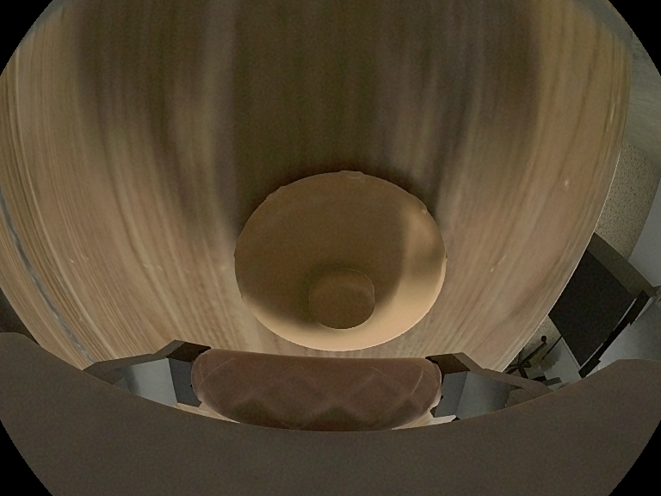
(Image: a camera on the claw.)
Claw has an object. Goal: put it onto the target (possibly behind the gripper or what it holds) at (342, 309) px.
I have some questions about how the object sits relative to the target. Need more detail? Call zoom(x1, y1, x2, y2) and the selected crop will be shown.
zoom(110, 96, 510, 496)
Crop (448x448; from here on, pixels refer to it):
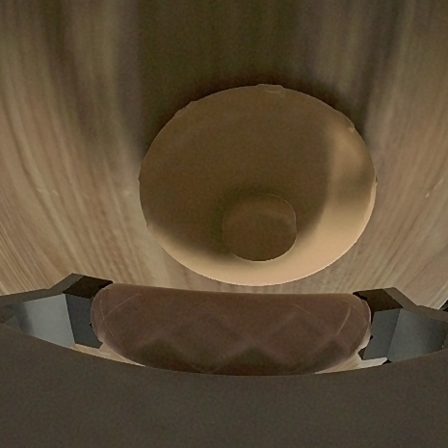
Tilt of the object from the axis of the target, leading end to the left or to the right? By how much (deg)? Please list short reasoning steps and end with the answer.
Leading end at [232, 295]
20 mm back along its center line: [229, 362]
If it were straight, that would be at [229, 359]
The difference has a component of 1.6 px to the left
At about 3.79 px/mm, that's 1.6 / 3.79 = 0.4 mm
Its back end leans asin(0.4 / 20) = 1° that way, so its leading end points to the right
Answer: right, 1 degree
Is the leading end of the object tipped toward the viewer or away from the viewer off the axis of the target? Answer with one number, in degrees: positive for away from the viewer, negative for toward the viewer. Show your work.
If it were straight, the object would be seen about 57° from end-on
It's seen about 89° from end-on
Its back end leans 89 - 57 = 32° away from the viewer, so its leading end points toward the viewer
Answer: -32
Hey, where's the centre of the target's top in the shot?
[259, 239]
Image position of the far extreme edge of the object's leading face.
[237, 297]
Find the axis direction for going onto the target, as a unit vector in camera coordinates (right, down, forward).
[0.01, -0.54, 0.84]
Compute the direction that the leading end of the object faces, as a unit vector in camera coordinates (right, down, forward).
[0.03, -0.90, 0.44]
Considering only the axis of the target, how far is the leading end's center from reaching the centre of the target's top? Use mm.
22.9 mm
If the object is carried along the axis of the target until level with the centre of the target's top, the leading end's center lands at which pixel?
[235, 239]
